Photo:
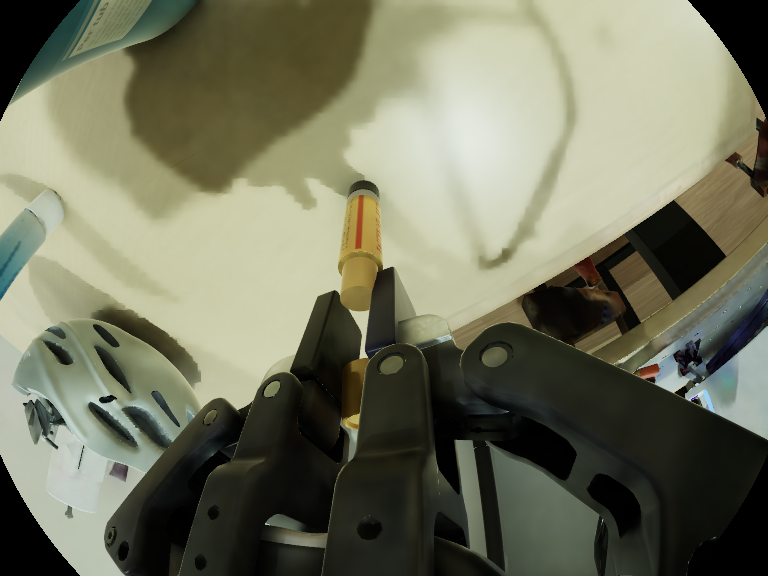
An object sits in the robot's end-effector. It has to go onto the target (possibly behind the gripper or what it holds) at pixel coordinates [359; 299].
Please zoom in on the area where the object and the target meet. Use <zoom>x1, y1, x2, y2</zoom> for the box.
<zoom>300, 250, 470, 420</zoom>
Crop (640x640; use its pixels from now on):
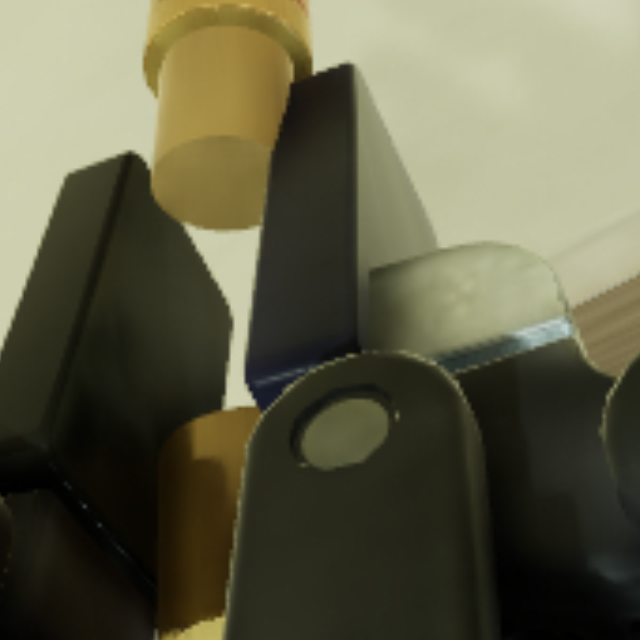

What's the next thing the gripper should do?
Tilt the object's rear end 2° left and 4° to the far side, pivoting on its leading end. Shift the object 3 mm left and 8 mm to the near side. Then guide it straight on.
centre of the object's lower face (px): (262, 457)
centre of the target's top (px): (223, 186)
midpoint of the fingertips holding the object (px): (256, 207)
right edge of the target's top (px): (297, 187)
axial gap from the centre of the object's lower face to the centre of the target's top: 20 mm
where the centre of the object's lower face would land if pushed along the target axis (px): (260, 247)
